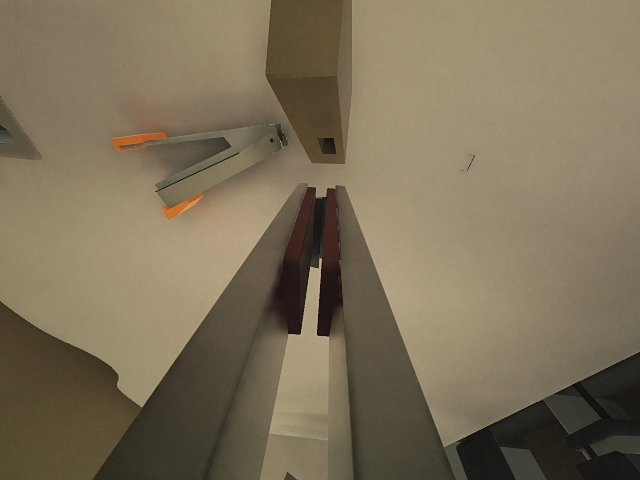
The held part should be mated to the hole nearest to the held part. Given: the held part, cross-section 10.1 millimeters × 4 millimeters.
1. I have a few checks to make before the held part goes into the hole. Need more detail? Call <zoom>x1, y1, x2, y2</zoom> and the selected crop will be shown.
<zoom>180, 120, 410, 350</zoom>
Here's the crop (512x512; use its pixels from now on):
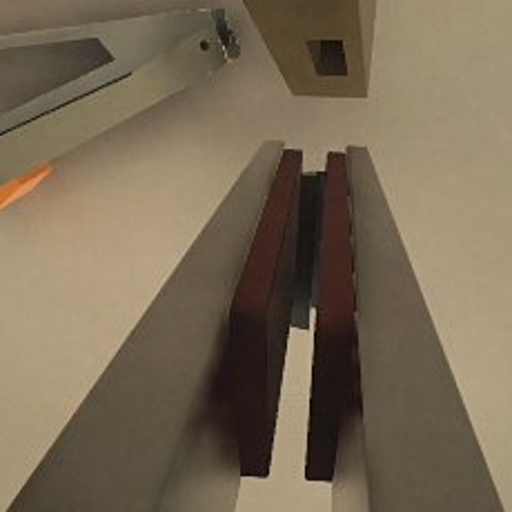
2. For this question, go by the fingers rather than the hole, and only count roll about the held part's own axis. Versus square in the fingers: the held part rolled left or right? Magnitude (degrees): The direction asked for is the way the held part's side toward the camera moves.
17° left
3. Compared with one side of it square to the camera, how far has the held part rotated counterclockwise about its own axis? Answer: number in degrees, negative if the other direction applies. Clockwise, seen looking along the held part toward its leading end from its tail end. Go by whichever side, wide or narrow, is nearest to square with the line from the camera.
18
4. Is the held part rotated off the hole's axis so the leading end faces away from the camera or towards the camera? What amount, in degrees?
16° towards
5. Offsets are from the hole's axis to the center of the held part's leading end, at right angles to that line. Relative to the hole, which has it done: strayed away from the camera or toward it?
away
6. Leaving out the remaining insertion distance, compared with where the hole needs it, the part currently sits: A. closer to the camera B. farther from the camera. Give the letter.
B
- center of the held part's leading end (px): (316, 173)
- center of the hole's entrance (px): (328, 59)
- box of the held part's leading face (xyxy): [294, 170, 336, 175]
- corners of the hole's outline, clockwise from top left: (305, 40), (342, 40), (348, 76), (317, 75)
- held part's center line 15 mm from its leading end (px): (311, 260)
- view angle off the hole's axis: 65°
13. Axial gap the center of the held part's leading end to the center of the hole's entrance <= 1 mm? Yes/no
no
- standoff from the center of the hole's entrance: 16.6 mm
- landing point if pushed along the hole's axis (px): (326, 71)
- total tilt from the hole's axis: 16°
